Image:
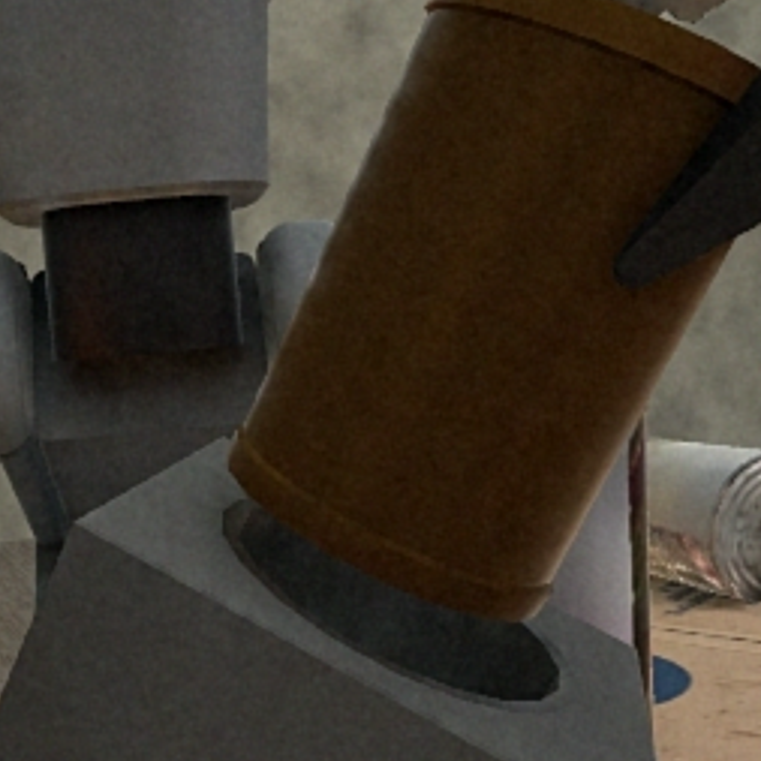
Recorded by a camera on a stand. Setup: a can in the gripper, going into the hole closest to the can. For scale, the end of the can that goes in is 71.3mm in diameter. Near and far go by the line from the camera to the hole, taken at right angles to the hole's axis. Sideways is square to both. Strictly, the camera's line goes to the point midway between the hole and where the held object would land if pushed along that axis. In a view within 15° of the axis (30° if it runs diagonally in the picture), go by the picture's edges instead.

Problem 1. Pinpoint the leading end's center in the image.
[377, 530]
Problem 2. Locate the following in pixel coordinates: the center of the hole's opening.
[396, 593]
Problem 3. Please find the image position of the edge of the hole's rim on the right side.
[561, 680]
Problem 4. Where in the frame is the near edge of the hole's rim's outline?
[370, 652]
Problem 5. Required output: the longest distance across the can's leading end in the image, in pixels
345 px
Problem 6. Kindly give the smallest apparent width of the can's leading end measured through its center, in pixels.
88 px
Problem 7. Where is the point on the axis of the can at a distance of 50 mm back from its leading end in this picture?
[485, 315]
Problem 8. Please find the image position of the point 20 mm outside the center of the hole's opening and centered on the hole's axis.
[438, 512]
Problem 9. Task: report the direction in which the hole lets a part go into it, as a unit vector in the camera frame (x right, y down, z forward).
[-0.38, 0.89, 0.26]
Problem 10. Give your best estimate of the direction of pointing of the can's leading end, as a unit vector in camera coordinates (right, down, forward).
[-0.38, 0.89, 0.24]
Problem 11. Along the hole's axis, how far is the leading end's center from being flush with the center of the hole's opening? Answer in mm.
10.6 mm
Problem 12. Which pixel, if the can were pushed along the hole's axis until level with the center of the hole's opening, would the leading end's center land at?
[356, 573]
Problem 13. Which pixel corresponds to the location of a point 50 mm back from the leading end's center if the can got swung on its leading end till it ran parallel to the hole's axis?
[486, 315]
